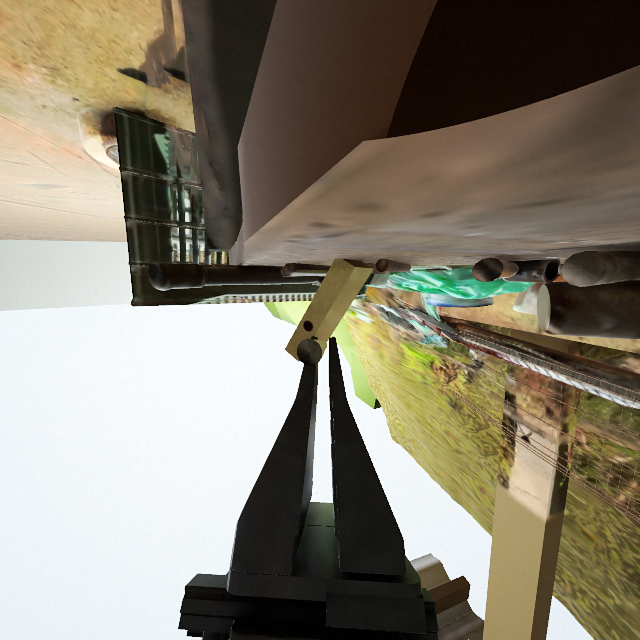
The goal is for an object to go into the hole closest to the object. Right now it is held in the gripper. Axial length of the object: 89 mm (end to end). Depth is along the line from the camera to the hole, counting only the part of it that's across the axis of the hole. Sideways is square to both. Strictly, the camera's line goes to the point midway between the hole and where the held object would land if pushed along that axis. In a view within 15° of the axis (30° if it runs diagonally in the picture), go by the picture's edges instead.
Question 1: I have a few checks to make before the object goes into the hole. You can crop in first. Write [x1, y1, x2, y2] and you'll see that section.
[250, 280, 370, 400]
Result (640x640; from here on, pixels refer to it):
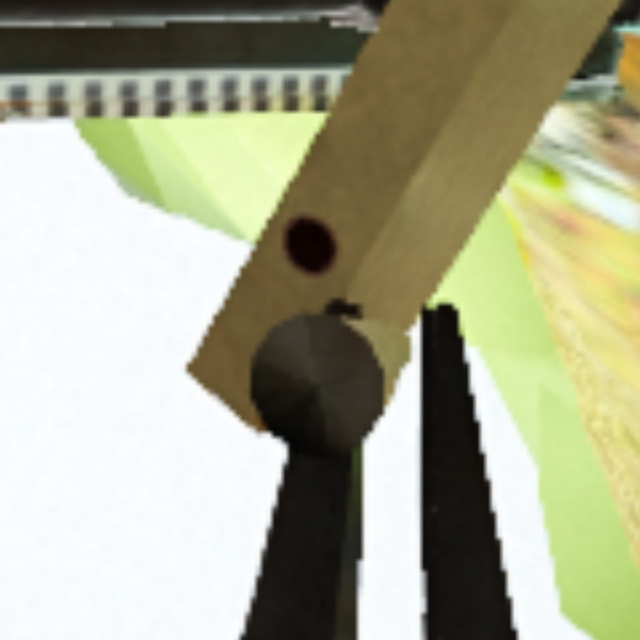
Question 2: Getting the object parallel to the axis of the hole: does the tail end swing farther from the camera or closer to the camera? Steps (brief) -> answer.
Leading end at (387, 349)
50 mm back along its center line: (364, 360)
If it were straight, that would be at (91, 518)
The difference has a component of 262.3 px closer to the camera
At about 11.23 px/mm, that's 262.3 / 11.23 = 23.4 mm
Its tail end leans asin(23.4 / 50) = 28° that way, so its leading end points farther from the camera
Answer: Farther
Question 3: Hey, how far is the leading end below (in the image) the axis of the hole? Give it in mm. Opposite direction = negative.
14.2
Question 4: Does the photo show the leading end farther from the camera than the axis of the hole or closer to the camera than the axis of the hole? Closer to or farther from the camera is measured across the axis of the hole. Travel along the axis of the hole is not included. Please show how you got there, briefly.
Leading end at (387, 349), hole at (310, 245)
Gap along the axis ≈ 11.2 mm
Pushed straight in, it lands at (429, 324)
Its miss has a component of 75.8 px closer to the camera
Scale that way ≈ 7.49 px/mm
Offset = 75.8 / 7.49 = 10.1 mm
Answer: Closer
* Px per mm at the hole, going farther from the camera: 7.3
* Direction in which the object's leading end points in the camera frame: [0.04, 0.09, 1.00]
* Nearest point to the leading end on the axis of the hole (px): (260, 263)
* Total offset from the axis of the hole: 17.4 mm
